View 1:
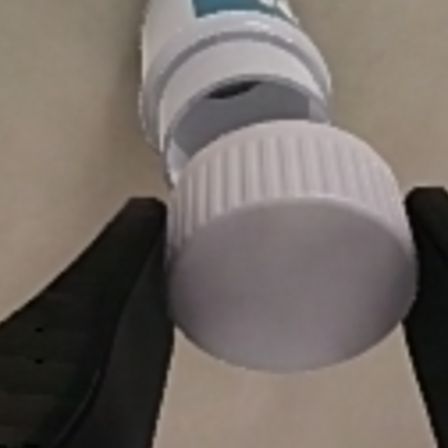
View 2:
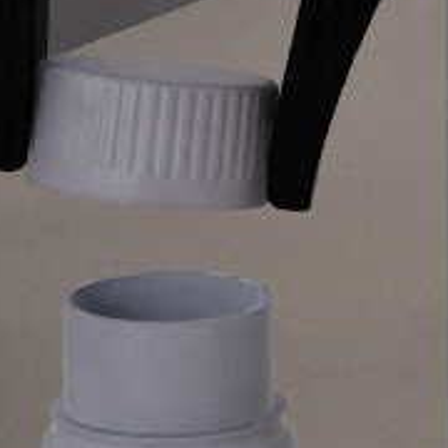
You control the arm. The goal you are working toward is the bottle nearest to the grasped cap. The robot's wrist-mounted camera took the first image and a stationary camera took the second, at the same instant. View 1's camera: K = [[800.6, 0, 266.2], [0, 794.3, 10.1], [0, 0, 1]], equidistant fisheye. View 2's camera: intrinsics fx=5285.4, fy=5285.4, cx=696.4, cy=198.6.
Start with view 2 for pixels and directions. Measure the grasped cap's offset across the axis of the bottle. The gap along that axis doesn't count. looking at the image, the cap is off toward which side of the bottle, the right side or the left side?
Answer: the left side

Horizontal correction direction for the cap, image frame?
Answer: right

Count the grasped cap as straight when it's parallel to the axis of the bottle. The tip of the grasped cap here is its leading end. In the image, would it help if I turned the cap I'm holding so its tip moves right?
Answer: Yes

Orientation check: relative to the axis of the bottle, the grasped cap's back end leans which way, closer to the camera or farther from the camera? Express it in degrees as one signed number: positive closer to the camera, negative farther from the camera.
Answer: -6

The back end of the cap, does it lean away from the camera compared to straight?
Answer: Yes

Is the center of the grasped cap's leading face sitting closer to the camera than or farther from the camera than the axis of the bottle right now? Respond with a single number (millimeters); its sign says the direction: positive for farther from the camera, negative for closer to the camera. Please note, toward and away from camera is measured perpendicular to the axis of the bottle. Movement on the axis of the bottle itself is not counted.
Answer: 2.8

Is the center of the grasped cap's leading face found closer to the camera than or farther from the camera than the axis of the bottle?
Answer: Farther
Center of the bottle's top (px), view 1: [252, 157]
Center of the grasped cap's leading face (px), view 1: [284, 215]
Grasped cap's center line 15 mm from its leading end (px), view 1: [291, 281]
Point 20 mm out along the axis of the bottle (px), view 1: [270, 218]
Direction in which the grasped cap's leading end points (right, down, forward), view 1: [-0.05, -0.41, 0.91]
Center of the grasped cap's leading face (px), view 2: [147, 191]
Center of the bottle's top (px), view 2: [167, 296]
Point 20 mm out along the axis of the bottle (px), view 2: [165, 164]
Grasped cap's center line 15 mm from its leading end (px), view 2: [157, 90]
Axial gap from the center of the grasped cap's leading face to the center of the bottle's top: 15.3 mm
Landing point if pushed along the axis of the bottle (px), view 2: [148, 292]
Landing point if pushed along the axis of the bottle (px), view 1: [269, 169]
